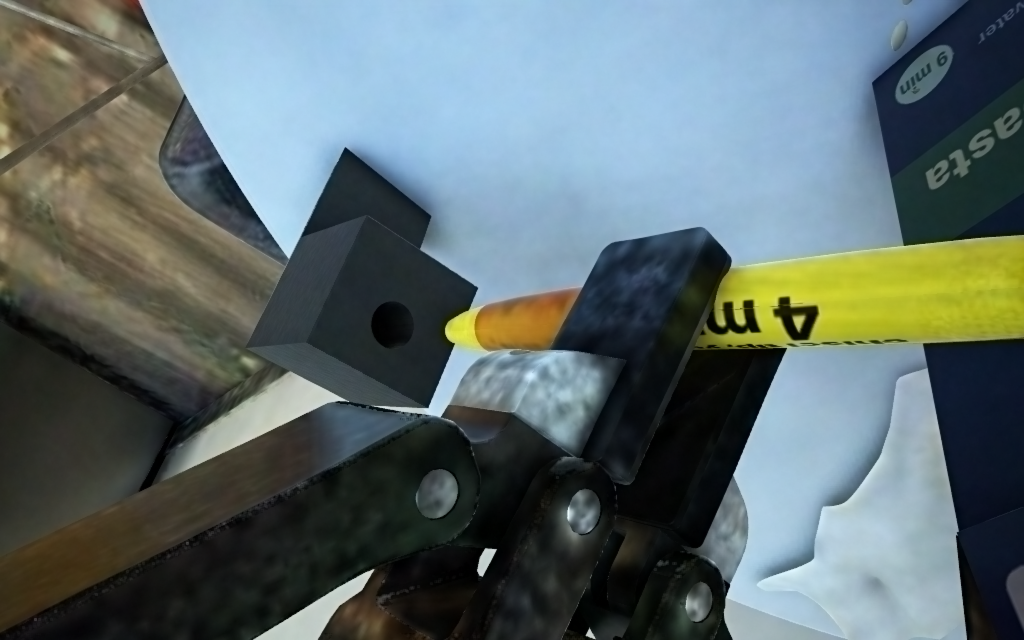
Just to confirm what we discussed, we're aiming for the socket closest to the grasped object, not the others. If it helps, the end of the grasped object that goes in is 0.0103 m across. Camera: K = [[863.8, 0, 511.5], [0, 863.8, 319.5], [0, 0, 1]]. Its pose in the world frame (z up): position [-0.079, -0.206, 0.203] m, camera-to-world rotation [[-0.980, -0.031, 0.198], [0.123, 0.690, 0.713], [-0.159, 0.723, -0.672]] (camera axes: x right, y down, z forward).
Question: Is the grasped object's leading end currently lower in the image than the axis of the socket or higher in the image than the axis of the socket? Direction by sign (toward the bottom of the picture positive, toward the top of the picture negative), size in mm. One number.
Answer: 3
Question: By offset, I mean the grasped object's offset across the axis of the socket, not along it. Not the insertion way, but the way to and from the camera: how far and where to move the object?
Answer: 2 mm closer to the camera
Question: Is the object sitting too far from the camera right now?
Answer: Yes
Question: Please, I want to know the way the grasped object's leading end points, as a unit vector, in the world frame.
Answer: [0.74, 0.54, -0.41]
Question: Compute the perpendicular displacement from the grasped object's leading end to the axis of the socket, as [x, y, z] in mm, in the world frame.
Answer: [1.6, -2.7, -0.8]
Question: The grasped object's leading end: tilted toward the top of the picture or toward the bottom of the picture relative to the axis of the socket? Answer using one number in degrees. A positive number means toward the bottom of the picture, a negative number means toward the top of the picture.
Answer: 0
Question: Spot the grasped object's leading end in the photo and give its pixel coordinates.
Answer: (454, 331)
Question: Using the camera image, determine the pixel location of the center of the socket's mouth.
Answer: (392, 325)
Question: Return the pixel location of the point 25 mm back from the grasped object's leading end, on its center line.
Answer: (525, 325)
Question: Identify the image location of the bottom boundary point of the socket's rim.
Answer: (395, 349)
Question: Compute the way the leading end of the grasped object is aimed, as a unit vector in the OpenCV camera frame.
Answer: [-0.59, 0.06, 0.80]
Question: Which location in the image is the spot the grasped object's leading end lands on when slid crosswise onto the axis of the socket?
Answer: (445, 319)
